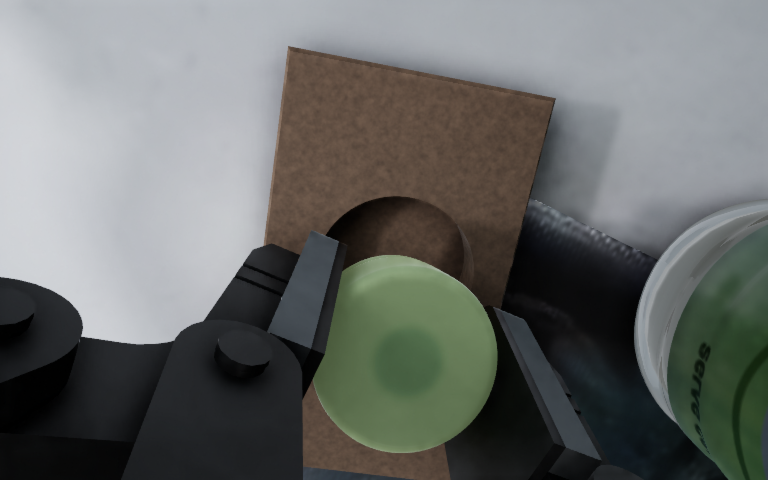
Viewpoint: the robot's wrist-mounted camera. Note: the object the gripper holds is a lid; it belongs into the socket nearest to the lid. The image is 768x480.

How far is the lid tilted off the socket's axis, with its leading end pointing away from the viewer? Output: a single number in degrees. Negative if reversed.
12
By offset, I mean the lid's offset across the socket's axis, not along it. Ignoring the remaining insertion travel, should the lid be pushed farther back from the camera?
No.
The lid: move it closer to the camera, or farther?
Closer
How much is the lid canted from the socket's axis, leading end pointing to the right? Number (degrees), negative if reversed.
-7
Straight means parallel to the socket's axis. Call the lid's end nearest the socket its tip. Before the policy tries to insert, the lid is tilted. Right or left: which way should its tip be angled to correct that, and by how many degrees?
Right, 7 degrees
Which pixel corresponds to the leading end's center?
(390, 334)
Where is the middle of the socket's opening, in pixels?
(394, 274)
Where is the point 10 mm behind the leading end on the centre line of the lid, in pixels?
(399, 348)
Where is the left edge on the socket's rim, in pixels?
(316, 287)
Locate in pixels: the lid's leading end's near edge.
(375, 256)
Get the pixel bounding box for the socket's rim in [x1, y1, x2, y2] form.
[315, 196, 473, 346]
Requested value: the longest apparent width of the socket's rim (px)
159
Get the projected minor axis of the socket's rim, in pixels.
149
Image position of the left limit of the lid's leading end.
(310, 350)
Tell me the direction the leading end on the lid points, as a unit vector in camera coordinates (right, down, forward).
[-0.14, -0.05, 0.99]
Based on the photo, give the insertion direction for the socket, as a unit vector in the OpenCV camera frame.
[-0.05, -0.28, 0.96]
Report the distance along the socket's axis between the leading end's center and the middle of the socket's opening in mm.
19.0 mm
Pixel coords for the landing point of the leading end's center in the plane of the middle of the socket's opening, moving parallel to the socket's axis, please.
(384, 294)
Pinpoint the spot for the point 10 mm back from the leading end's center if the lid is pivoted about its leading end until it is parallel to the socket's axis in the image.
(393, 362)
